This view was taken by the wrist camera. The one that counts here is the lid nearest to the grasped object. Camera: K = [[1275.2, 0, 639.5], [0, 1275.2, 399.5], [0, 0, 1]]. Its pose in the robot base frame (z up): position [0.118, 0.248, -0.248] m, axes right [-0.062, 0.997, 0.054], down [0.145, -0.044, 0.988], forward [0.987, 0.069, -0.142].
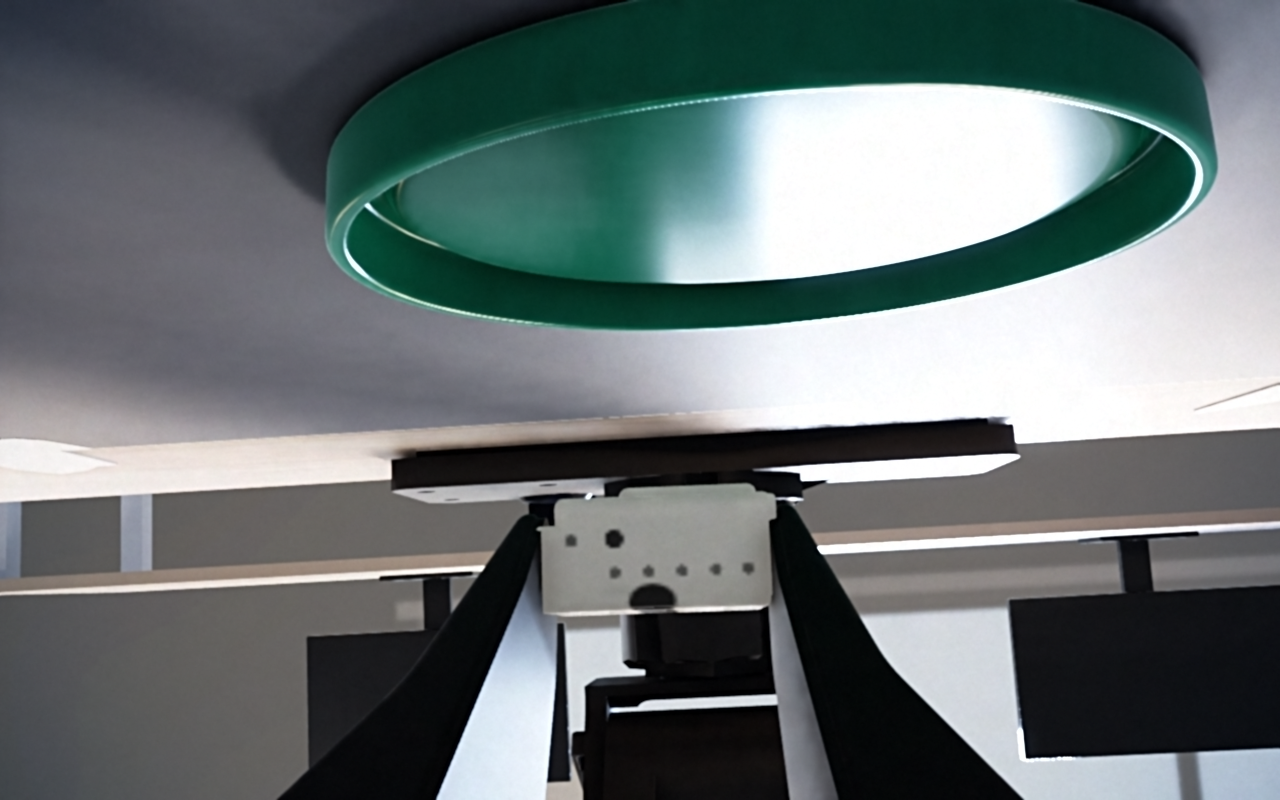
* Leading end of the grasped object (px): (667, 495)
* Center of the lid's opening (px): (759, 246)
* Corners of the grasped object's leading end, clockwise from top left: (554, 489), (774, 480), (765, 501), (576, 508)
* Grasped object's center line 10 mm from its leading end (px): (670, 584)
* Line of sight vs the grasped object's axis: 84°
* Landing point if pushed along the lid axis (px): (654, 273)

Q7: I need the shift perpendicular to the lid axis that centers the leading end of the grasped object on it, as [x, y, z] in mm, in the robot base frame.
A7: [-10.5, 10.6, 0.0]

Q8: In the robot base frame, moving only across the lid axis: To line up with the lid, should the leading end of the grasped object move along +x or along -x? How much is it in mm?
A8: -x, 10.5 mm

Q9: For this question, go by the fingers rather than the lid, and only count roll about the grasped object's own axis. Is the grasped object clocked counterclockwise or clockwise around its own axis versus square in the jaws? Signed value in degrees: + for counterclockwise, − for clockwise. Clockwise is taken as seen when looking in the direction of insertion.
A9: 0

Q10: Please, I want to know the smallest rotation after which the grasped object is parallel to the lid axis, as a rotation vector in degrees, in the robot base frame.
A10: [-1, 2, 0]

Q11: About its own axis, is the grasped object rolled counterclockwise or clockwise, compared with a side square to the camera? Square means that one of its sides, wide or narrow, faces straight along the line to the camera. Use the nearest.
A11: Counterclockwise

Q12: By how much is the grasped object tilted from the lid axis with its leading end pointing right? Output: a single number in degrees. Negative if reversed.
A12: +1

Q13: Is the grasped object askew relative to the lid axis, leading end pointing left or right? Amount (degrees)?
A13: Right, 1°

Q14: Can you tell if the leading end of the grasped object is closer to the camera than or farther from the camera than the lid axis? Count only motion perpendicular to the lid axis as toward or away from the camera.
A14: Farther

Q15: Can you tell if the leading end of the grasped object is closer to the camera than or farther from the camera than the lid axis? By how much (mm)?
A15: Farther, 9.0 mm

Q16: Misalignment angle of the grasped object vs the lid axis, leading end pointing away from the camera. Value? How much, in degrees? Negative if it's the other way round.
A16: +2

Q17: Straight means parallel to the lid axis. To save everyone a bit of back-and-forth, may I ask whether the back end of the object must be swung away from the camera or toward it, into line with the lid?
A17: Away
